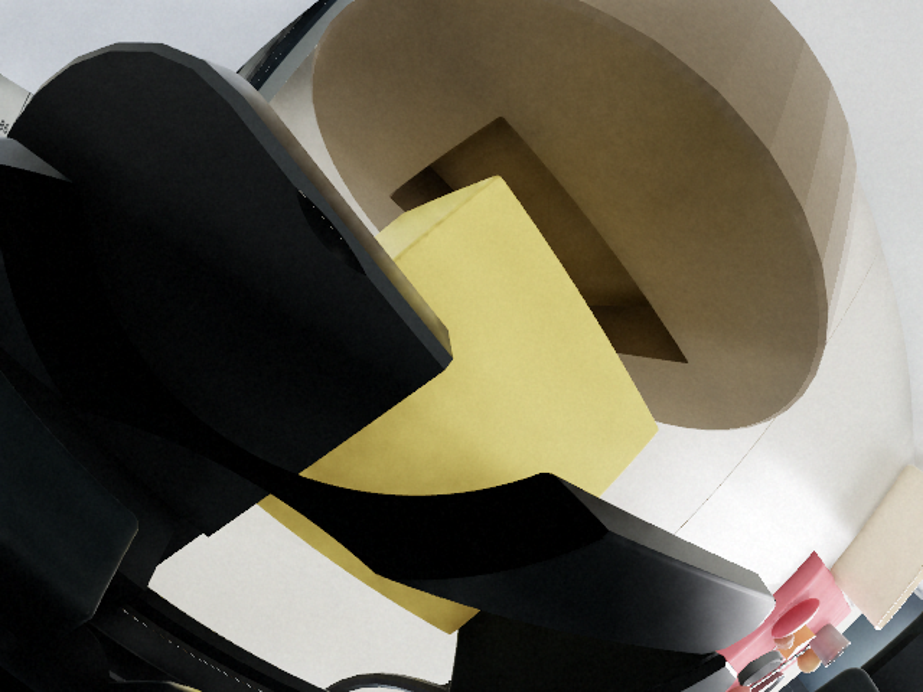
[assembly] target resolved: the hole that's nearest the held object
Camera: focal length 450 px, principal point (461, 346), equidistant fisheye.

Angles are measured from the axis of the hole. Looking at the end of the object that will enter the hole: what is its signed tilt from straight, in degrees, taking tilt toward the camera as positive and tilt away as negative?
3°
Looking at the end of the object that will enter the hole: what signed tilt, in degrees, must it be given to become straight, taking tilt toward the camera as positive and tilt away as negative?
-3°
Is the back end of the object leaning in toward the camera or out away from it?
away
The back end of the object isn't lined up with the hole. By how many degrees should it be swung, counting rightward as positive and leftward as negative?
+9°
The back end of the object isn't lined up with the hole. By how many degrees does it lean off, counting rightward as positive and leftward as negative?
-9°
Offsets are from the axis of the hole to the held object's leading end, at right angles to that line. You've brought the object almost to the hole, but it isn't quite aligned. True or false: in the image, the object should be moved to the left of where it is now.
True
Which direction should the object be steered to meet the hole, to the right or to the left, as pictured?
It should be steered to the left.
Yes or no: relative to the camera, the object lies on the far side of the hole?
Yes
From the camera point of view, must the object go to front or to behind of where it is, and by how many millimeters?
To front, 3.3 mm
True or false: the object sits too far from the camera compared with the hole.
True
